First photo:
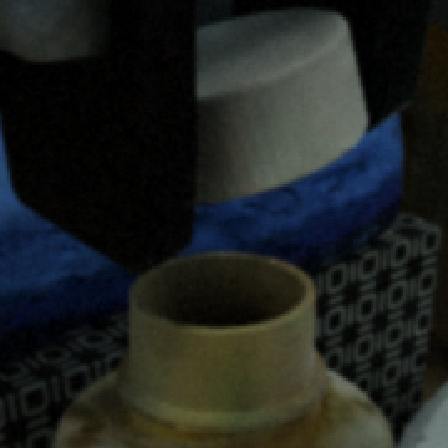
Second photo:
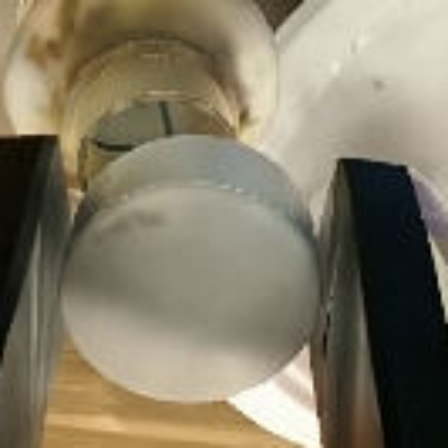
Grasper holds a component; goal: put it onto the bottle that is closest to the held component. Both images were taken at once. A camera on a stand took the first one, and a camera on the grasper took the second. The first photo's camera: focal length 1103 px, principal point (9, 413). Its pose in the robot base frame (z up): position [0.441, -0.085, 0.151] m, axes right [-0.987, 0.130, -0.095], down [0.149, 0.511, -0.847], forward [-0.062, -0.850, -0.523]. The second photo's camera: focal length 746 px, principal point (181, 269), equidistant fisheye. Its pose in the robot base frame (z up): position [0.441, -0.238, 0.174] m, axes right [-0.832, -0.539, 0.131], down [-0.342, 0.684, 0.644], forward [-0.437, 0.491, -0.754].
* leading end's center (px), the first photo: (239, 152)
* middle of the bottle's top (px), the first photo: (220, 288)
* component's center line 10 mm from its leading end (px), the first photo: (219, 63)
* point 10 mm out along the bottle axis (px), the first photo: (221, 207)
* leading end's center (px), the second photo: (192, 248)
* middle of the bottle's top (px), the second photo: (159, 167)
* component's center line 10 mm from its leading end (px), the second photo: (191, 298)
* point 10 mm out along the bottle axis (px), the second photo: (168, 212)
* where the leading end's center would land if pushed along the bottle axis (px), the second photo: (175, 171)
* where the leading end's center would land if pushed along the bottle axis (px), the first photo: (237, 284)

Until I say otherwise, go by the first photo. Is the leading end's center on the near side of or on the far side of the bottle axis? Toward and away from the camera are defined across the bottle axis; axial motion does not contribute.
far side

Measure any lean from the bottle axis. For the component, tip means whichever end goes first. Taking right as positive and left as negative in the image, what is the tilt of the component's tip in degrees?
13°

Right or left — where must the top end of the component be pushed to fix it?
It must be pushed to the right.

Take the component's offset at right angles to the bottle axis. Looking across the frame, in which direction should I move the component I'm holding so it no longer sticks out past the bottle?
To the left.

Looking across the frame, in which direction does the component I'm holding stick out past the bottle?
To the right.

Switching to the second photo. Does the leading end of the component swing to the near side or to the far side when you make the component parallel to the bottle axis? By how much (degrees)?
near side, 10 deg
